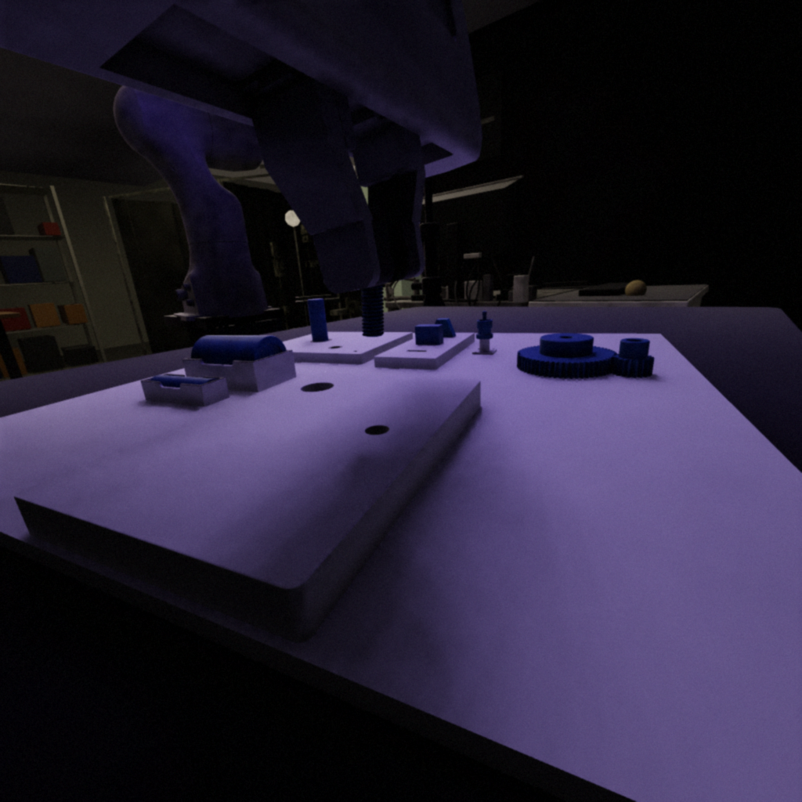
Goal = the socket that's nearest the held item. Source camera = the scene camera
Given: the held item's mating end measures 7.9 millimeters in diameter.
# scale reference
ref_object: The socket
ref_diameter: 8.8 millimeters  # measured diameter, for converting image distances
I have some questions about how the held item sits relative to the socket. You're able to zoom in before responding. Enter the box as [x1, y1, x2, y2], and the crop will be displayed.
[260, 270, 500, 510]
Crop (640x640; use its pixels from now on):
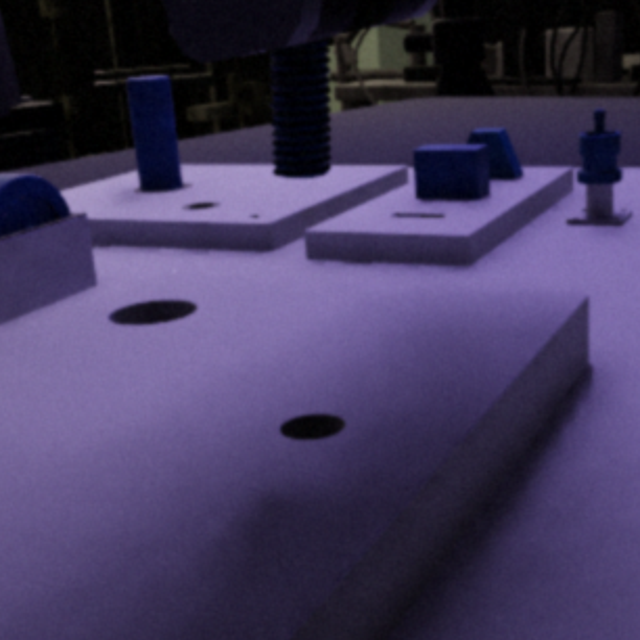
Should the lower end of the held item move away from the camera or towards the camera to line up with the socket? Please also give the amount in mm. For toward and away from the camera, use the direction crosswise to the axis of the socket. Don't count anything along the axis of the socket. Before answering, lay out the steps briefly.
Leading end at [301, 172], socket at [312, 426]
Gap along the axis ≈ 34.1 mm
Pushed straight in, it lands at [321, 406]
Its miss has a component of 18.5 px away from the camera
Scale that way ≈ 2.59 px/mm
Offset = 18.5 / 2.59 = 7.1 mm
=> Towards, 7.1 mm
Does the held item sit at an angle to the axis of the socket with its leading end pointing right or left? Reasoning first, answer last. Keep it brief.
Leading end at [301, 172]
10 mm back along its center line: [300, 97]
If it were straight, that would be at [295, 97]
The difference has a component of 4.9 px right
At about 7.56 px/mm, that's 4.9 / 7.56 = 0.6 mm
Its rear end leans asin(0.6 / 10) = 3° that way, so its leading end points left
=> Left
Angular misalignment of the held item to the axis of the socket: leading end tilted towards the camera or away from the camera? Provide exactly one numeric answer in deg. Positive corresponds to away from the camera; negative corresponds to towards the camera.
+4
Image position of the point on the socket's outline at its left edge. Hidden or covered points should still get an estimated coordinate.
[280, 428]
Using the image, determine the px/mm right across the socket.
7.2
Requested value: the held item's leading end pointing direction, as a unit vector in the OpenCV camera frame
[-0.01, 0.93, 0.37]
